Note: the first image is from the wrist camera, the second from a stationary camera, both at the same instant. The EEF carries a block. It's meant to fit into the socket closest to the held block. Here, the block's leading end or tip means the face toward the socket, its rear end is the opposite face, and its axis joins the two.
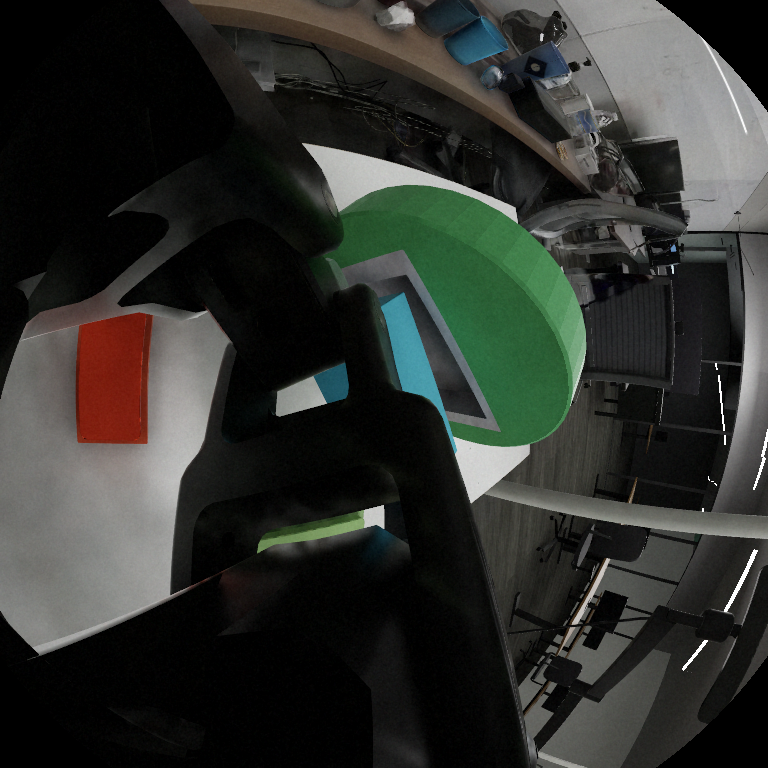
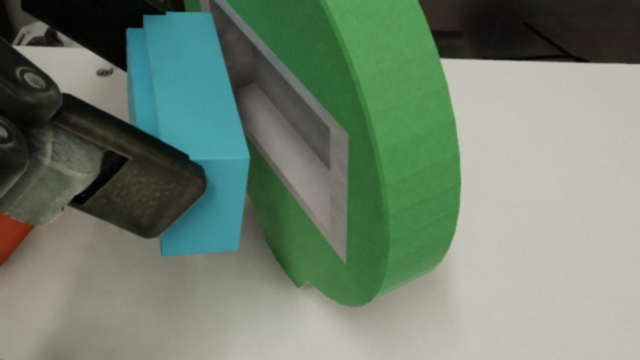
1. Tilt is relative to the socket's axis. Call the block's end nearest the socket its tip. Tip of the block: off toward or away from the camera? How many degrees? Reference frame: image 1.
Away, 18°

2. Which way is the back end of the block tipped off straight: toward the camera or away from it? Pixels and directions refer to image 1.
The back end is tipped toward the camera.
